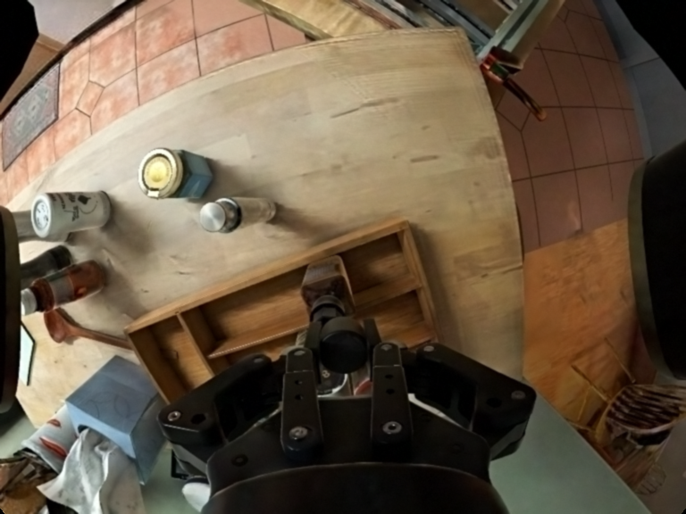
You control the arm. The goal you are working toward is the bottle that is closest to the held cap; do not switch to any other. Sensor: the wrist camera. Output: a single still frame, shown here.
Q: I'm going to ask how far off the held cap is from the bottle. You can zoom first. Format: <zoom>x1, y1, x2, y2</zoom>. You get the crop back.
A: <zoom>300, 270, 420, 390</zoom>
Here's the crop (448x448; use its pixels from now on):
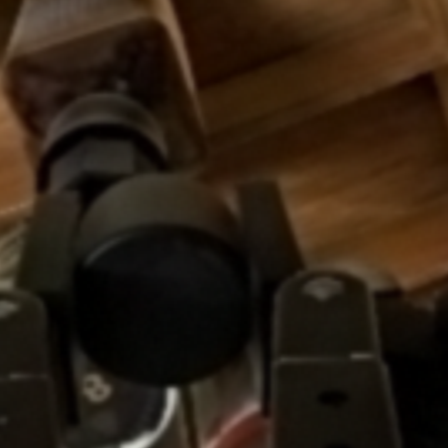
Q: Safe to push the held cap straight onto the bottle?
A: No. Move the held cap 8.9 mm to the left and 3.8 mm further from the camera. Then guide it straight on.
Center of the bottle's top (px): [104, 226]
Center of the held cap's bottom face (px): [159, 248]
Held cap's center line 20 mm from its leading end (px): [163, 310]
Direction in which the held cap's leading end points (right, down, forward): [-0.03, -0.18, 0.98]
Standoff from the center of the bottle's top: 17.2 mm
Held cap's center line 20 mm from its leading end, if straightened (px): [165, 310]
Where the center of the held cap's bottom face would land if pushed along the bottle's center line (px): [155, 203]
